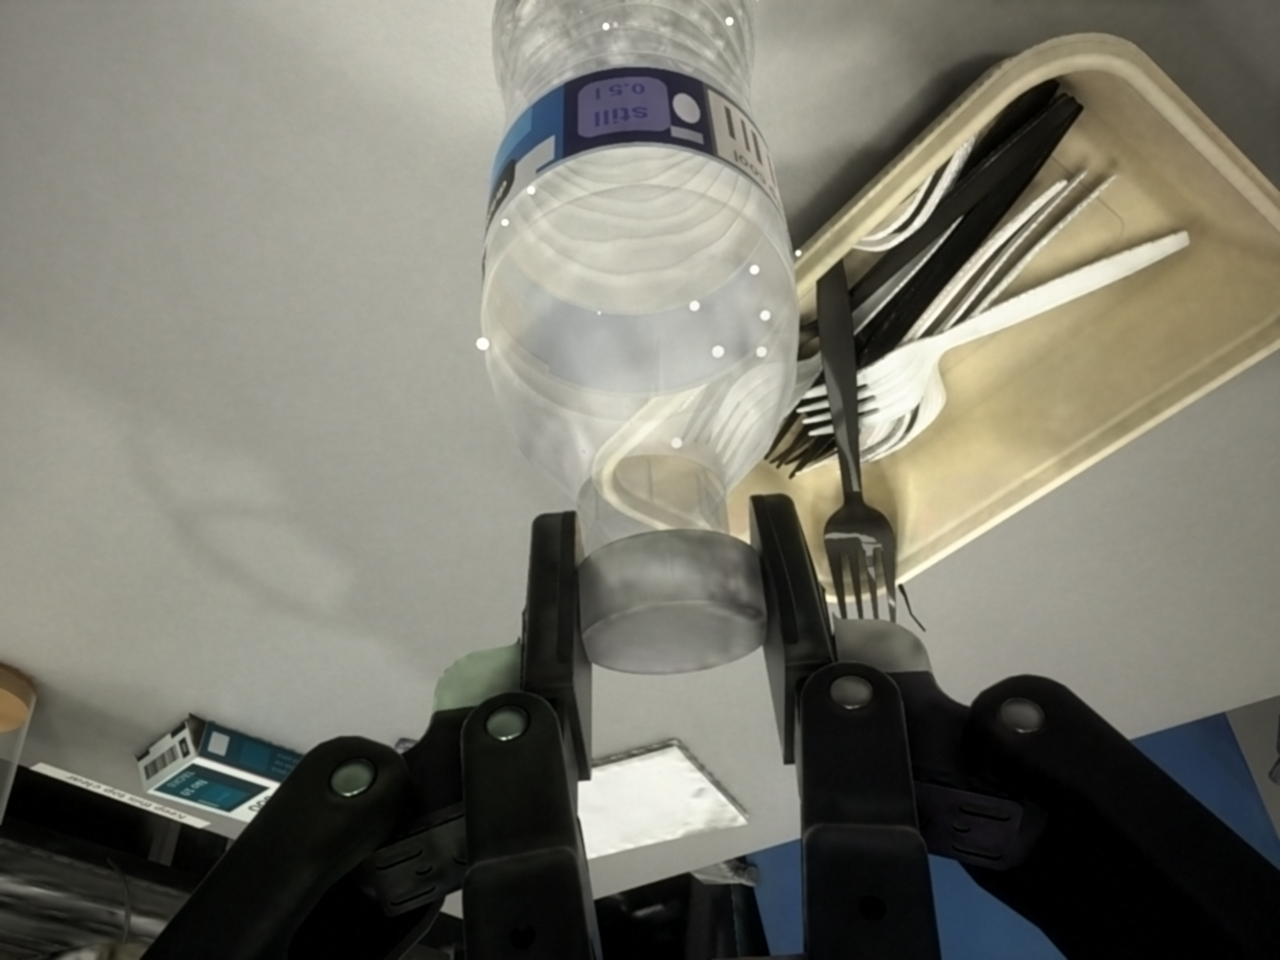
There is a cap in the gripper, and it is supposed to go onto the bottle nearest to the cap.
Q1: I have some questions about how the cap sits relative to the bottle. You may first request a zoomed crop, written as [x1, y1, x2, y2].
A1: [450, 420, 760, 730]
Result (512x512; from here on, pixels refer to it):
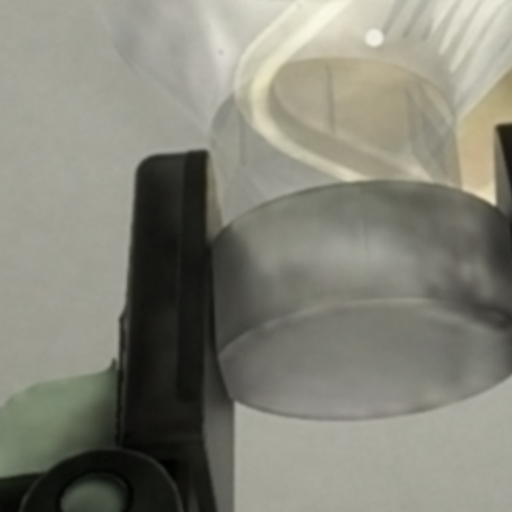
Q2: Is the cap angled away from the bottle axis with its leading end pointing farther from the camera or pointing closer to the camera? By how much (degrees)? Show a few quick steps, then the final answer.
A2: If it were straight, the cap would be seen about 54° from end-on
It's seen about 64° from end-on
Its back end leans 64 - 54 = 10° farther from the camera, so its leading end points closer to the camera
Final answer: closer, 10°
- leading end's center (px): [359, 248]
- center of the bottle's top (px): [337, 211]
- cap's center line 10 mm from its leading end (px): [369, 347]
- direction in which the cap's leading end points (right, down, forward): [-0.07, -0.86, 0.51]
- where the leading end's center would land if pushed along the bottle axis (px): [357, 207]
